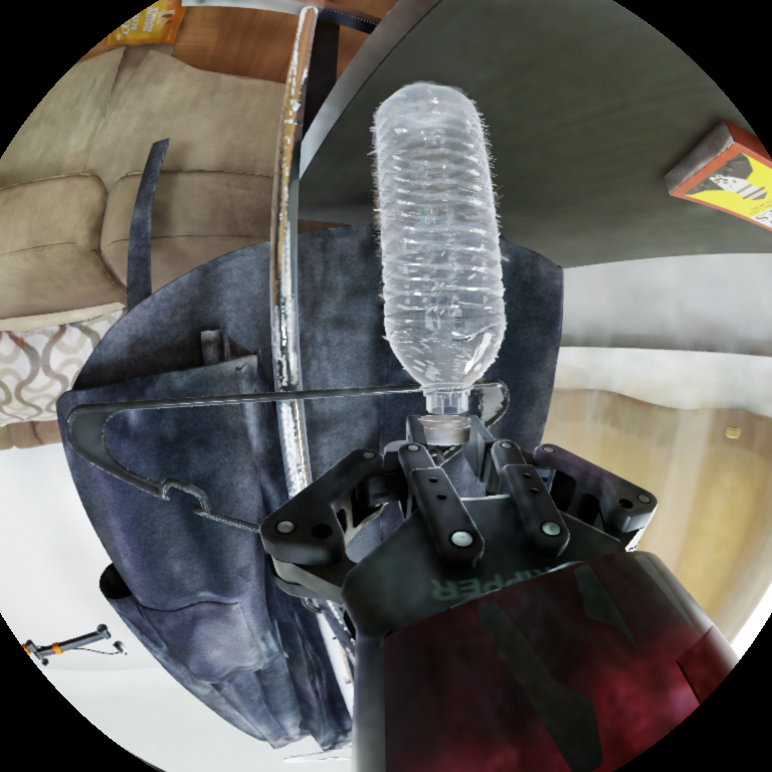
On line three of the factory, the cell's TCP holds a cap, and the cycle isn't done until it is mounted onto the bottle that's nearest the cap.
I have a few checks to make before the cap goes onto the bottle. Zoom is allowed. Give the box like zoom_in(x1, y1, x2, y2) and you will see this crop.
zoom_in(390, 370, 500, 480)
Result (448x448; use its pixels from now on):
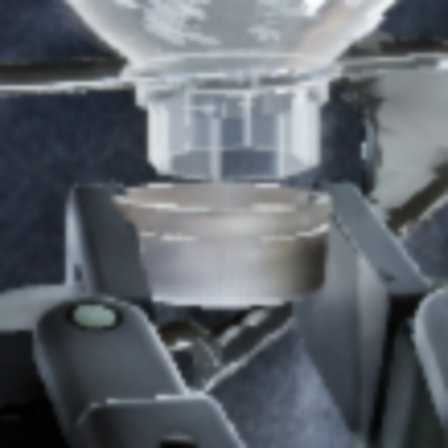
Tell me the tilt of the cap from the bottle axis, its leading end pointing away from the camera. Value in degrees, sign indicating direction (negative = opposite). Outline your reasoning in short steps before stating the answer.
Leading end at [221, 196]
10 mm back along its center line: [219, 271]
If it were straight, that would be at [221, 269]
The difference has a component of 2.4 px toward the camera
At about 2.25 px/mm, that's 2.4 / 2.25 = 1.1 mm
Its back end leans asin(1.1 / 10) = 6° that way, so its leading end points away from the camera
So: +6
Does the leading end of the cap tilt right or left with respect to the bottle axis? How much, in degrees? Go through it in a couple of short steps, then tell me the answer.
Leading end at [221, 196]
10 mm back along its center line: [219, 271]
If it were straight, that would be at [221, 269]
The difference has a component of 1.7 px left
At about 7.66 px/mm, that's 1.7 / 7.66 = 0.2 mm
Its back end leans asin(0.2 / 10) = 1° that way, so its leading end points right
So: 1° right
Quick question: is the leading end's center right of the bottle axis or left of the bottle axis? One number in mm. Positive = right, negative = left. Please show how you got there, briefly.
Leading end at [221, 196], bottle at [232, 162]
Gap along the axis ≈ 2.6 mm
Pushed straight on, it lands at [221, 176]
Its miss has a component of 11.6 px left
Scale that way ≈ 7.57 px/mm
Offset = 11.6 / 7.57 = 1.5 mm
So: -1.5
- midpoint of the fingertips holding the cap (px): [207, 249]
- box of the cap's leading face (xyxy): [111, 182, 330, 212]
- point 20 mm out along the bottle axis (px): [232, 302]
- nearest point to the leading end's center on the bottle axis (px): [233, 180]
